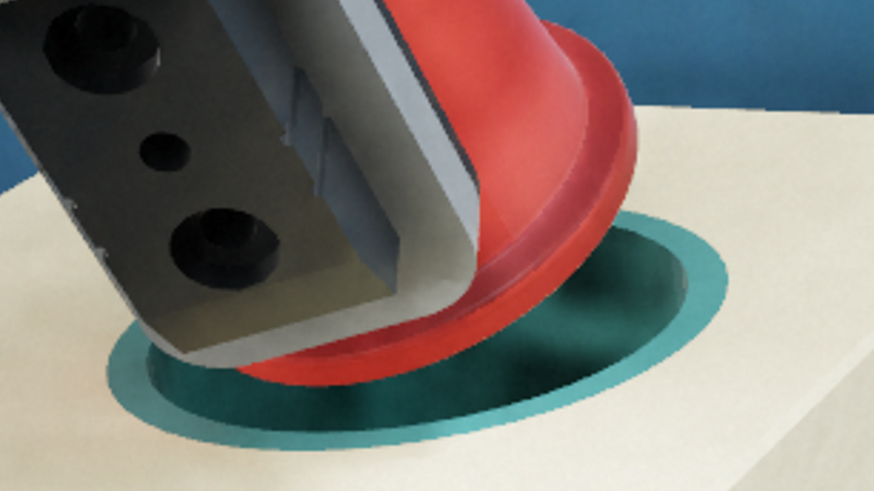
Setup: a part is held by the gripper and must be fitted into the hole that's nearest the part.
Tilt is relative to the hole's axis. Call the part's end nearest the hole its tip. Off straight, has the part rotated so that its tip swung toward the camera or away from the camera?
Away from the camera
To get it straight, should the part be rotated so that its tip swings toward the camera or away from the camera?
Toward the camera
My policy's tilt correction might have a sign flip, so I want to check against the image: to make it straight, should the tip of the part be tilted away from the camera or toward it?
The tip should be tilted toward the camera.
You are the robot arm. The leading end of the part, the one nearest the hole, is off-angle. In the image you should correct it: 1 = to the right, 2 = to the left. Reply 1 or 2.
2
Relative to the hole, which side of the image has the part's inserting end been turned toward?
Right
